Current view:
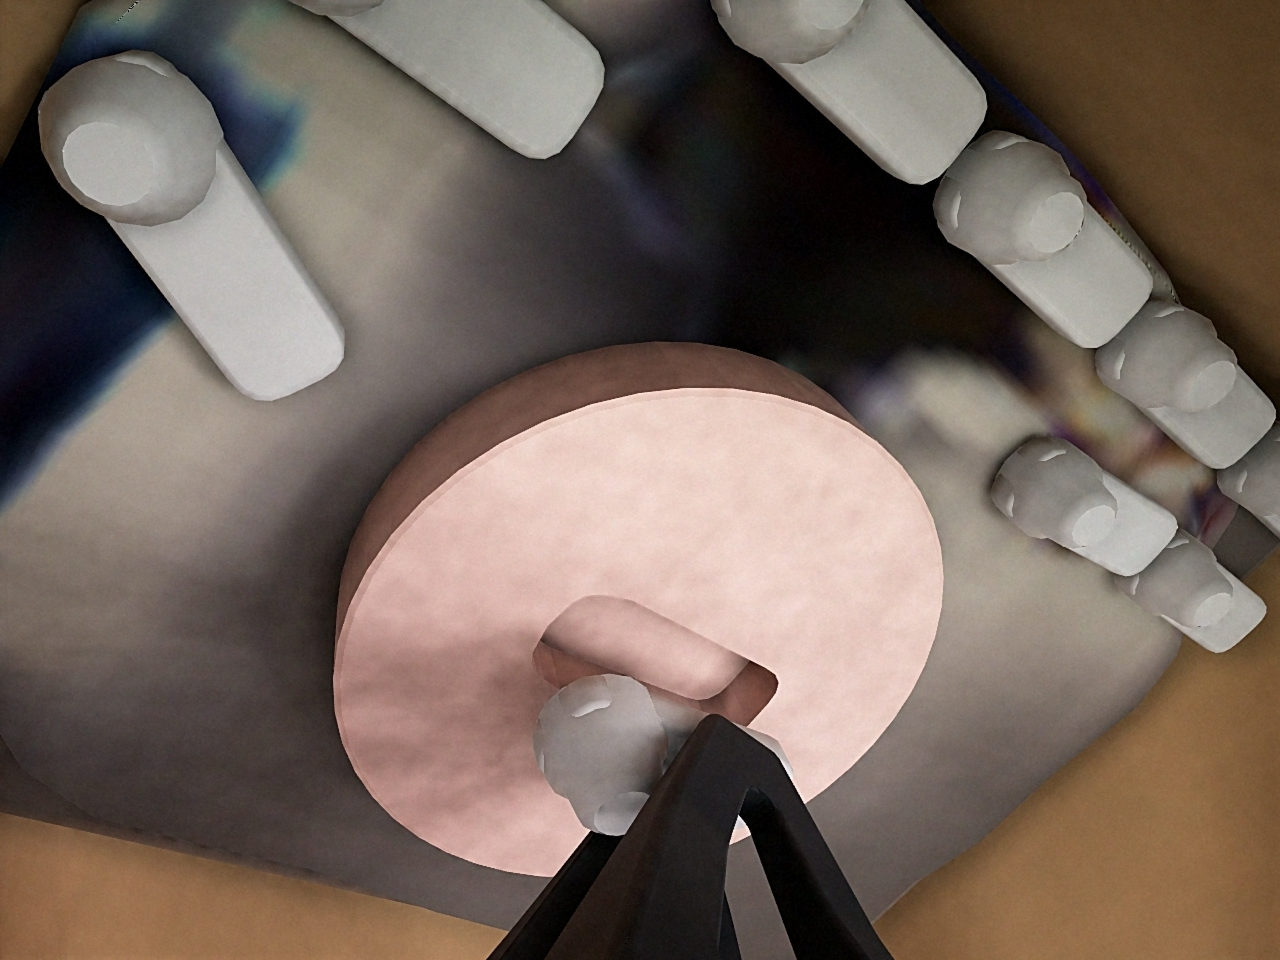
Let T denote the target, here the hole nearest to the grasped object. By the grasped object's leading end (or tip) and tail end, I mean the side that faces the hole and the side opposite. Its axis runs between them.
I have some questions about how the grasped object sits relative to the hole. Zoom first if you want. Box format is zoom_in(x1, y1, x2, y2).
zoom_in(440, 490, 910, 960)
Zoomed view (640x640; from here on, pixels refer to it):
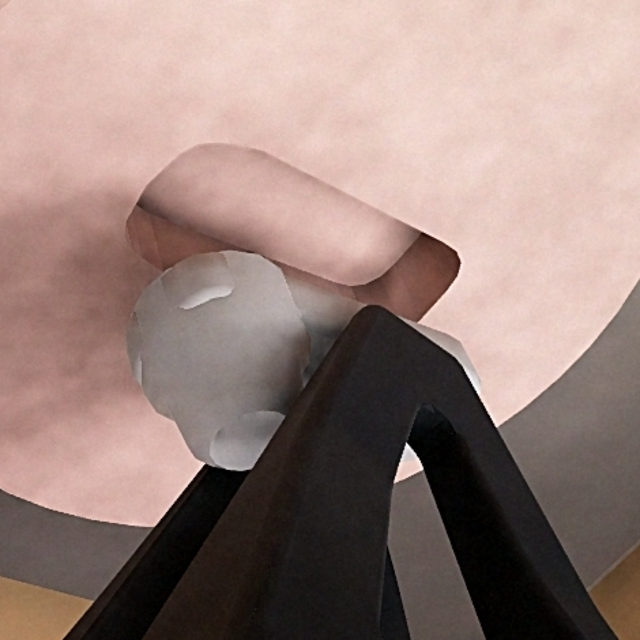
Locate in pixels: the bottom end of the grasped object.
[299, 336]
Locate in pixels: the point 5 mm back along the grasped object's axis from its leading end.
[312, 368]
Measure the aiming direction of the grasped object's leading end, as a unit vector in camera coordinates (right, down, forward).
[-0.27, -0.51, 0.81]
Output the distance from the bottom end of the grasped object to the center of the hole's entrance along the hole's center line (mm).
13.9 mm
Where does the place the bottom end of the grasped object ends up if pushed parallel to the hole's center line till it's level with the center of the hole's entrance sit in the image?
[271, 257]
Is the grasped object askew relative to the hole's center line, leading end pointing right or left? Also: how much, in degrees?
left, 1°
